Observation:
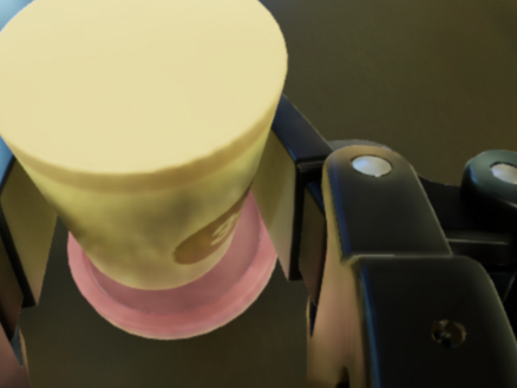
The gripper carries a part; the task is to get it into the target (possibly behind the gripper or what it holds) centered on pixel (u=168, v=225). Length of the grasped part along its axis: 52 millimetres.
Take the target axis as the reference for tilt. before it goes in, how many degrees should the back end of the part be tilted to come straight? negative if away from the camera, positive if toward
-6°

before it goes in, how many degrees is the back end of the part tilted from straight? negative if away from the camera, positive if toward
+6°

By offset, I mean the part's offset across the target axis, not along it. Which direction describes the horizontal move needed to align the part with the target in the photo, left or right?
Right

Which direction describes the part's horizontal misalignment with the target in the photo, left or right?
Left

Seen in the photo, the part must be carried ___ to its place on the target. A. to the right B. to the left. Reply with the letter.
A

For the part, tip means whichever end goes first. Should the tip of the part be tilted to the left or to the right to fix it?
The tip should be tilted to the right.

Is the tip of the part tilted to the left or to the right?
The tip is tilted to the left.

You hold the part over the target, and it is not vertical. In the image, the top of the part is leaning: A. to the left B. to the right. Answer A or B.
B
